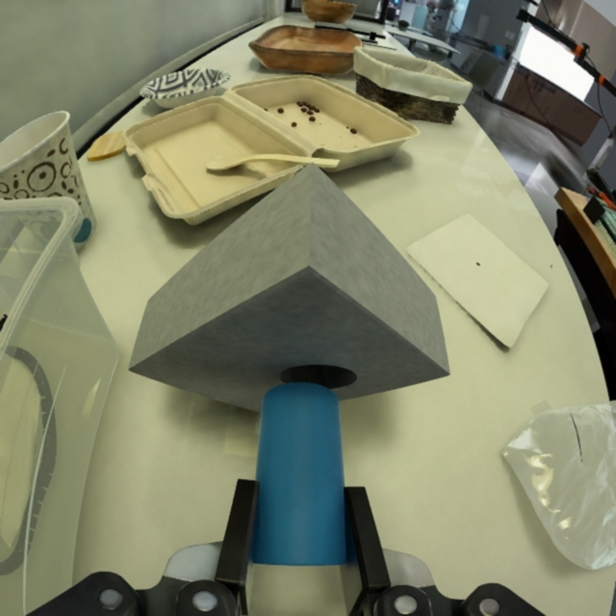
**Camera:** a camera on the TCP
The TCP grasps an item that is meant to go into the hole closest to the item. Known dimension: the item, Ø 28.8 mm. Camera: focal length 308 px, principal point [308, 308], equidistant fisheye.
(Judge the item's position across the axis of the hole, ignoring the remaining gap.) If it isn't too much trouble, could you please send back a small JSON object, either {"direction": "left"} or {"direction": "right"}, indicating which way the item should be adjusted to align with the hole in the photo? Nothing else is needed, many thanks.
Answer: {"direction": "right"}
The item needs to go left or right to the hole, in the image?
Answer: Right
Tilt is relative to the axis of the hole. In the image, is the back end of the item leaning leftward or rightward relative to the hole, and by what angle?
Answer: Rightward, 2°
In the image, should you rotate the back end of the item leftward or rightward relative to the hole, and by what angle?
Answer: Leftward, 2°
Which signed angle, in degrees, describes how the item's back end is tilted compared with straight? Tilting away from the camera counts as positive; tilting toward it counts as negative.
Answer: -16°
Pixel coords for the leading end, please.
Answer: [300, 402]
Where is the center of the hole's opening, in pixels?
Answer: [317, 378]
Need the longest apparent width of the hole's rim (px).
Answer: 78
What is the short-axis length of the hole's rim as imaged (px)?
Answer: 25
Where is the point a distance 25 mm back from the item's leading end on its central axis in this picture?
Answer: [300, 465]
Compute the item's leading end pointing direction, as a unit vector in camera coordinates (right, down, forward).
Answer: [0.00, -0.67, 0.74]
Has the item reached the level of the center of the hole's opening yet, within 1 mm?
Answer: No
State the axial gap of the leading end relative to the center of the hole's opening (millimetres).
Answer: 9.6
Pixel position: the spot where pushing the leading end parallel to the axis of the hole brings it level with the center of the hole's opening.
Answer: [301, 378]
